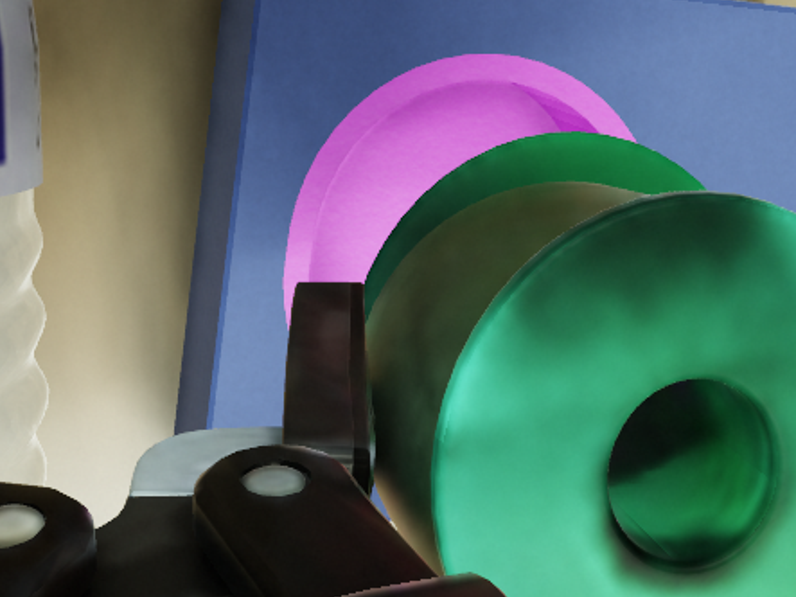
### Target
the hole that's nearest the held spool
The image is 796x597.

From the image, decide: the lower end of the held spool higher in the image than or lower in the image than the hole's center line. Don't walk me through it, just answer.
higher

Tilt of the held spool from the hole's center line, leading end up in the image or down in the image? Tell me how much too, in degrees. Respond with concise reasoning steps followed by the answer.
Leading end at [558, 357]
30 mm back along its center line: [670, 443]
If it were straight, that would be at [669, 442]
The difference has a component of 1.2 px down in the image
At about 10.45 px/mm, that's 1.2 / 10.45 = 0.1 mm
Its rear end leans asin(0.1 / 30) = 0° that way
Final answer: 0 degrees

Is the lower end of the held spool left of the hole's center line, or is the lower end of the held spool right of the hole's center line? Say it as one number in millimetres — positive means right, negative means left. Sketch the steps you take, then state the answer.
Leading end at [558, 357], hole at [477, 259]
Gap along the axis ≈ 56.9 mm
Pushed straight in, it lands at [422, 251]
Its miss has a component of 55.4 px left
Scale that way ≈ 6.75 px/mm
Offset = 55.4 / 6.75 = 8.2 mm
Final answer: -8.2

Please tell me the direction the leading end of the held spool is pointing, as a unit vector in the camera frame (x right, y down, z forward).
[-0.23, -0.14, 0.96]

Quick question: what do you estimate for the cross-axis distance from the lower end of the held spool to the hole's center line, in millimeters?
8.3 mm
